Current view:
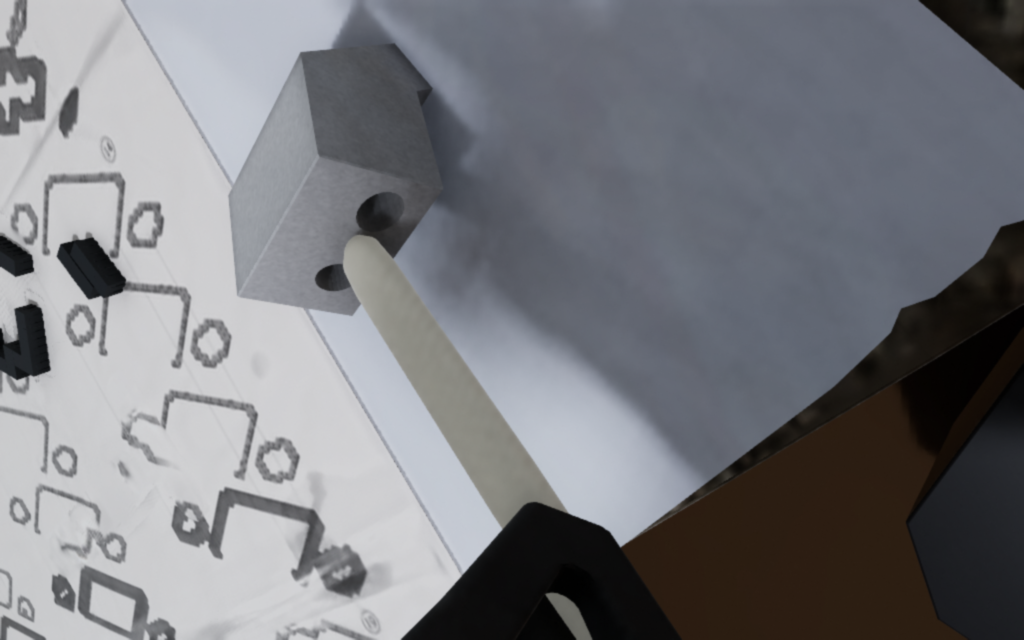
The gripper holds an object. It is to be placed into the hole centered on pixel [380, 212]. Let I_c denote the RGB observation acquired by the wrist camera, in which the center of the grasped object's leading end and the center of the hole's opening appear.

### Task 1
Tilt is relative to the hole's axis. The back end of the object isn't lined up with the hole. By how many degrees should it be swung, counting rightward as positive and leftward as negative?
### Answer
-14.7°
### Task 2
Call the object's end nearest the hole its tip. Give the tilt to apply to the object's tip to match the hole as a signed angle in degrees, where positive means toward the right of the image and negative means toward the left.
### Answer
+14.7°
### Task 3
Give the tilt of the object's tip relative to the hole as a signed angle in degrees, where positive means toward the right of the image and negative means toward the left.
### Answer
-14.7°
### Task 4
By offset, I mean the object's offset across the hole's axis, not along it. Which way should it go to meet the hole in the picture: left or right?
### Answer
Right
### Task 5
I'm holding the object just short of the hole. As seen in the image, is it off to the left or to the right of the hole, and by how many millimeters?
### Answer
To the left, 7.0 mm
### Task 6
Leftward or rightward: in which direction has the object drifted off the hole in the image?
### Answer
Leftward
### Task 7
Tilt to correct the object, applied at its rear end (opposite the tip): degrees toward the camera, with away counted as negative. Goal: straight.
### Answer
-11.6°
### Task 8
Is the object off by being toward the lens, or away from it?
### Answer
Away from the lens, 7.8 mm.
